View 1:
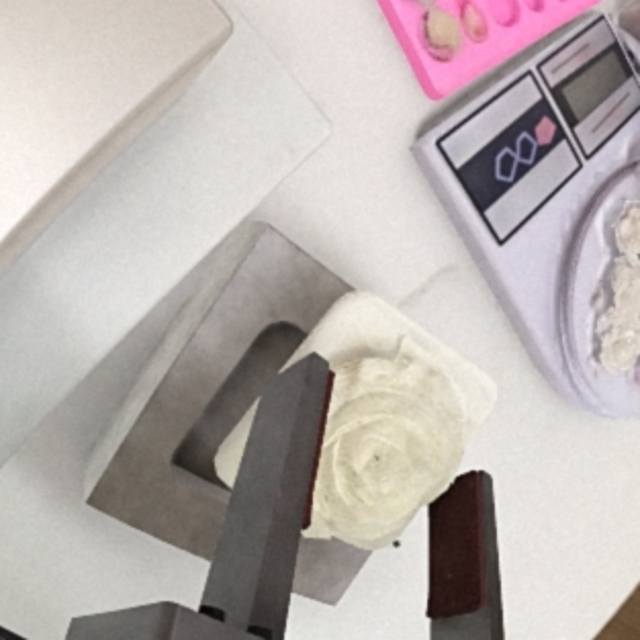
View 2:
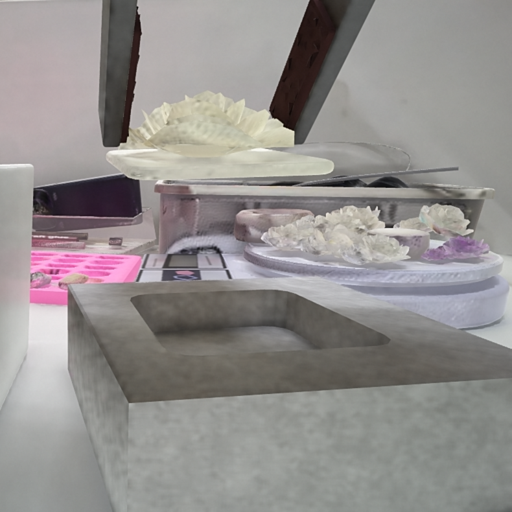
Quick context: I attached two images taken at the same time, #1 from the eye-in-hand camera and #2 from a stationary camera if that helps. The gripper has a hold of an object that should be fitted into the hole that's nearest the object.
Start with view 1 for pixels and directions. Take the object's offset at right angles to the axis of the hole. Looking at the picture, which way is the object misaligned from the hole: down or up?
Up
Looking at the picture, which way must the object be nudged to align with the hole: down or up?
Down
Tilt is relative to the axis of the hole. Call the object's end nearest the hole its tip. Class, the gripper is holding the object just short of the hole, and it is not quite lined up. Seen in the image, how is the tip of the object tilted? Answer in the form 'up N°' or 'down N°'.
up 3°
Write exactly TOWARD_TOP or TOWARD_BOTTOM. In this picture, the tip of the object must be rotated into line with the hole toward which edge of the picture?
TOWARD_BOTTOM
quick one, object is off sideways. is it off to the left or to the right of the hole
to the right
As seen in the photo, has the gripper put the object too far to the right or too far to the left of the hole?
It has put it too far to the right.
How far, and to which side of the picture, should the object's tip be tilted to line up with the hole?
4° to the left
